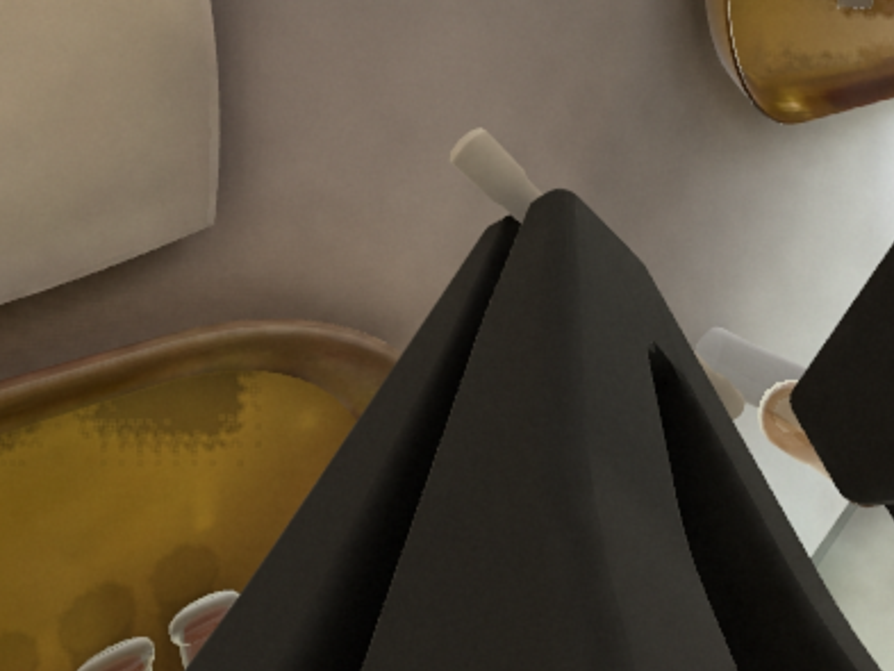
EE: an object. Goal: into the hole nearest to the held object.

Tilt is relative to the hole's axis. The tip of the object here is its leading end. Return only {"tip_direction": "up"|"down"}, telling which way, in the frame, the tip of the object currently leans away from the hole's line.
{"tip_direction": "down"}
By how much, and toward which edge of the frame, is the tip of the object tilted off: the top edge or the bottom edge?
7.5° toward the bottom edge
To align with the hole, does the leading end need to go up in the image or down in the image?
up
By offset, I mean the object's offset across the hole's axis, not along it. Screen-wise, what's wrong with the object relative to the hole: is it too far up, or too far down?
It's too far down on the screen.
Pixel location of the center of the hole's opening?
(792, 415)
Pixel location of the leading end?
(729, 405)
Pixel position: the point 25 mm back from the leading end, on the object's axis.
(627, 304)
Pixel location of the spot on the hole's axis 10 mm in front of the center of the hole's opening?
(763, 392)
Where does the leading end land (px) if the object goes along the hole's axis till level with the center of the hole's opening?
(760, 426)
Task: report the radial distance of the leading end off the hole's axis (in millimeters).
5
